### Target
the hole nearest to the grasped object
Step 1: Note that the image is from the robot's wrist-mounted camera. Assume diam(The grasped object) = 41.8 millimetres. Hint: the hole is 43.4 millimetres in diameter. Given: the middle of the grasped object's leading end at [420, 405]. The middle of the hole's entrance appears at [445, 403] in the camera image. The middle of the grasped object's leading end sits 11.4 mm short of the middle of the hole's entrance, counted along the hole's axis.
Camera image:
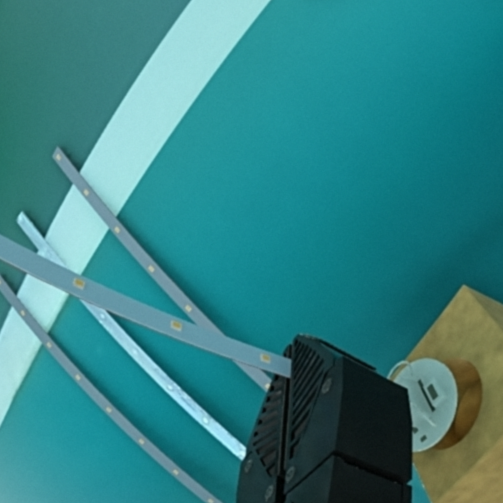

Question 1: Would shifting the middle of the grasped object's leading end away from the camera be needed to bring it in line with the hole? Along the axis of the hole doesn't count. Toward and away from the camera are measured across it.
No
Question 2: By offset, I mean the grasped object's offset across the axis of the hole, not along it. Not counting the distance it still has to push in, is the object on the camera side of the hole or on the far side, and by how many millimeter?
On the far side, 2.1 mm.
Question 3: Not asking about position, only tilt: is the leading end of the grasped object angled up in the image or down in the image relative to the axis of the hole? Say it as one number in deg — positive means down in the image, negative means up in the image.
-2.3
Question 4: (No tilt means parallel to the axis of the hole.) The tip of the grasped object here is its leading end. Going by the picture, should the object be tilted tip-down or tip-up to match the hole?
tip-down
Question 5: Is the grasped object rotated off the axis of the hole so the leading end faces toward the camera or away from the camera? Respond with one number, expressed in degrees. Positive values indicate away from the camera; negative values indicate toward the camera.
5.0
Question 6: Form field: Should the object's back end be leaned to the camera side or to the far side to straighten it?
The back end should be leaned 5.0° to the far side.
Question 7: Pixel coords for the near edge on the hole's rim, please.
[479, 412]
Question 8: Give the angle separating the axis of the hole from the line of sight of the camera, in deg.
47.8 degrees
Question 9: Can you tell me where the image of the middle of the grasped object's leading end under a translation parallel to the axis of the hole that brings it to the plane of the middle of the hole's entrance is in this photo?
[439, 410]
